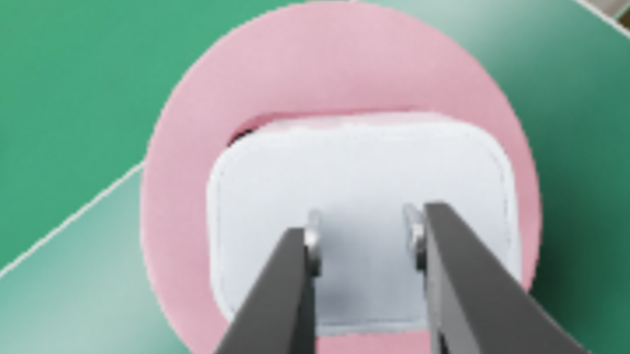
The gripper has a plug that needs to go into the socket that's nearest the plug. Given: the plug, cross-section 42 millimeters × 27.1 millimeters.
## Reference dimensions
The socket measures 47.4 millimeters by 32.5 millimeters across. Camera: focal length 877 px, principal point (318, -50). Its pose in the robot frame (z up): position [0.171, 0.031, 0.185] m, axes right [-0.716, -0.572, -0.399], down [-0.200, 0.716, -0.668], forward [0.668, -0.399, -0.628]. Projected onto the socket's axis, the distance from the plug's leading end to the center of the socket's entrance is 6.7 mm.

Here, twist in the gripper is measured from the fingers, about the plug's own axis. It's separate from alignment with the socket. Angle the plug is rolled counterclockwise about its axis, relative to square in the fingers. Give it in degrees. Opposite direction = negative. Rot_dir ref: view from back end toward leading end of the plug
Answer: +1

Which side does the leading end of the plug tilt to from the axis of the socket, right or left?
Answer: right

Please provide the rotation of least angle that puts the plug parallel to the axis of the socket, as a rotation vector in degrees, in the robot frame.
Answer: [13, -3, 12]

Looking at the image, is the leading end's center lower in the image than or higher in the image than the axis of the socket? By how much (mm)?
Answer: higher, 0.2 mm

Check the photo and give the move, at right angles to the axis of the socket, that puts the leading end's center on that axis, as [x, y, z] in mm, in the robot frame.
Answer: [-0.1, 0.2, -0.1]

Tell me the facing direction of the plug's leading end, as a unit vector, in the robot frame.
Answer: [0.61, -0.31, -0.73]

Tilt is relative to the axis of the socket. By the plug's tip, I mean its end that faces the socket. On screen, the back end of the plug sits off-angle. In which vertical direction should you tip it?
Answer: Up

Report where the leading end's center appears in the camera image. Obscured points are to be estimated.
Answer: (357, 190)

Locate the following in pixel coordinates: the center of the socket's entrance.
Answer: (349, 195)

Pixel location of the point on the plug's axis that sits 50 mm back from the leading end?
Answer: (364, 239)

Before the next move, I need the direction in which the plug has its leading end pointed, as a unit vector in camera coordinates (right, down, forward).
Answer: [0.03, 0.14, 0.99]

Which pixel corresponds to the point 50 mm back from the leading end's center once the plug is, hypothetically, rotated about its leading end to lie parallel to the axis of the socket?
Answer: (446, 149)

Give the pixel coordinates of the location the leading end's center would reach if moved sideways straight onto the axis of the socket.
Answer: (357, 191)

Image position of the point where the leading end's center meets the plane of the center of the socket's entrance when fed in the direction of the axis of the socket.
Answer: (349, 193)
